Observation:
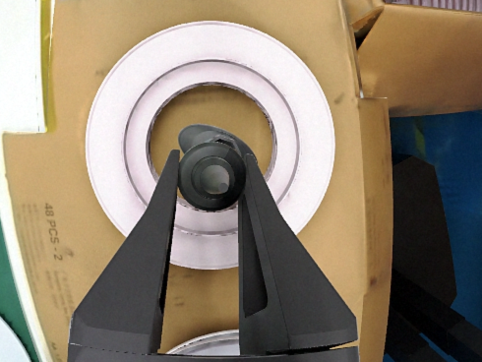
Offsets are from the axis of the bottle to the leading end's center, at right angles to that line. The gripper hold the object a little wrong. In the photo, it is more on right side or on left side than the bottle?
Left side

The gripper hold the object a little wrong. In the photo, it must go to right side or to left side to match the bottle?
Right side

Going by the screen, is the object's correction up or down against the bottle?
The correction is up on the screen.

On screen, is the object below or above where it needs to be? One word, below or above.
below

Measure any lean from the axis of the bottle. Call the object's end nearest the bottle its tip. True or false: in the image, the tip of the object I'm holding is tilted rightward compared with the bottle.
False

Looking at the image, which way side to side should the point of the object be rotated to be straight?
Right

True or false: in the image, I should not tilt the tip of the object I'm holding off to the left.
True

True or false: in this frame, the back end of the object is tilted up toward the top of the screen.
True

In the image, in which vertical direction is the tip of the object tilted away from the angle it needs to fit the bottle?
Down
